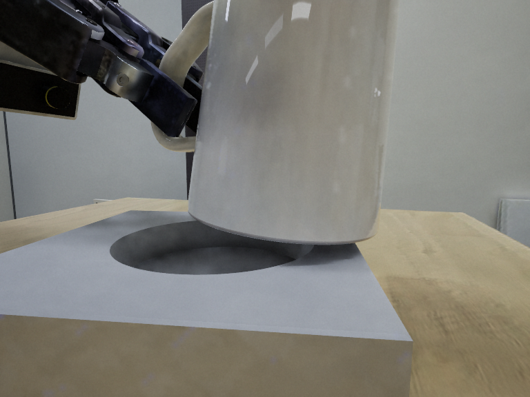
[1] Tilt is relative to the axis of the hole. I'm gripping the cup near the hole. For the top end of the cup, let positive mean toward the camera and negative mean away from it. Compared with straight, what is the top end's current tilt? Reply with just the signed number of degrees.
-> 2
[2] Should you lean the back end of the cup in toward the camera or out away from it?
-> away
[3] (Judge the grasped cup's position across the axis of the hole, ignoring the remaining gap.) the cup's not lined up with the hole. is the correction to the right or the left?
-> to the left
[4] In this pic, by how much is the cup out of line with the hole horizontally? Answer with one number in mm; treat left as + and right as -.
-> -29.2 mm
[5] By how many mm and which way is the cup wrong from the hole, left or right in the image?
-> 29.2 mm right
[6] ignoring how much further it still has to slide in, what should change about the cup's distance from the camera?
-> make it closer
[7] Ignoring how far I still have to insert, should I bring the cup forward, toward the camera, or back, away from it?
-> I should bring it forward.
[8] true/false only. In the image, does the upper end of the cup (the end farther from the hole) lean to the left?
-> false
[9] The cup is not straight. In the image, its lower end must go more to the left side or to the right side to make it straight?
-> right
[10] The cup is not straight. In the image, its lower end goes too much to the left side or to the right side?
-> left
